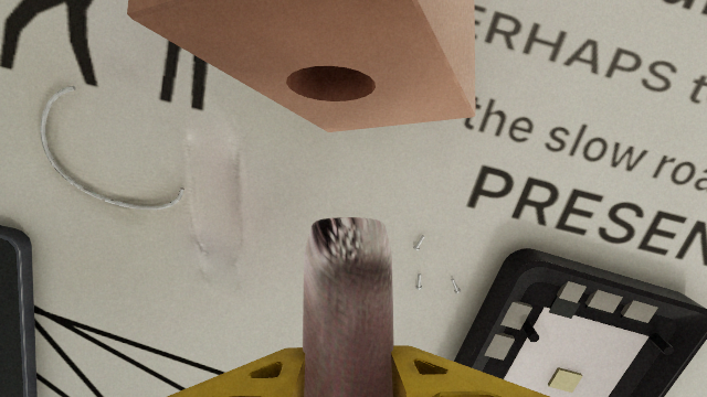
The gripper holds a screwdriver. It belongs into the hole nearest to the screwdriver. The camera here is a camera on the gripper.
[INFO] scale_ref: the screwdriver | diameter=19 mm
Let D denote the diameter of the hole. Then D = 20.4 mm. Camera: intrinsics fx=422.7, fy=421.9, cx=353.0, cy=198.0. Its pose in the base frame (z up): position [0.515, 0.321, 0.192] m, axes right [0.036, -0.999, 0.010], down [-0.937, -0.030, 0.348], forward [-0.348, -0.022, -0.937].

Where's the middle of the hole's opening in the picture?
(331, 85)

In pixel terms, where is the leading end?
(348, 217)

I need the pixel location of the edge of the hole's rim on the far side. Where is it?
(331, 101)

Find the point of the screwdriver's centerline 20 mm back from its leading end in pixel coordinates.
(348, 310)

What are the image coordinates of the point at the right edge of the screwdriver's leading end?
(383, 217)

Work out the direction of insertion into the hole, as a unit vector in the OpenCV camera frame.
[0.03, -0.99, 0.13]

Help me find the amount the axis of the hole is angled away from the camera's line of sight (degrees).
68

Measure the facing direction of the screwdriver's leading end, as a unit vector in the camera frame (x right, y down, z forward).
[0.00, -0.98, 0.17]

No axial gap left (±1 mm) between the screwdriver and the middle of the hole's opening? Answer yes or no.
No

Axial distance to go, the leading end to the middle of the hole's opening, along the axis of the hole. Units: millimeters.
30 mm

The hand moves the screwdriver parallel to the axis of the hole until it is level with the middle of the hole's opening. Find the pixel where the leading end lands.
(351, 85)

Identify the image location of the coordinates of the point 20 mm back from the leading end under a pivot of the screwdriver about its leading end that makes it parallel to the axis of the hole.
(345, 310)

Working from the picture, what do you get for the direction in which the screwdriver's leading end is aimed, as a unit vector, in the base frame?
[0.86, 0.03, -0.51]

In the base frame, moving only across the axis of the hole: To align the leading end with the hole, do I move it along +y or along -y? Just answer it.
+y

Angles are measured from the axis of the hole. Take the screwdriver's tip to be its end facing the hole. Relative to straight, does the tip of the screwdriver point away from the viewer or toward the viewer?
away

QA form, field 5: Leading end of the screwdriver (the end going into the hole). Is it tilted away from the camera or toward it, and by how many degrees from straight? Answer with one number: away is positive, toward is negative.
3°

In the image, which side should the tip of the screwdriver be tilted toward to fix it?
Right

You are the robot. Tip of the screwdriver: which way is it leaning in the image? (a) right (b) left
b

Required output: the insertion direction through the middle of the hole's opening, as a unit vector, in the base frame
[0.88, 0.00, -0.47]

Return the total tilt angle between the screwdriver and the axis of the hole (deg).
3
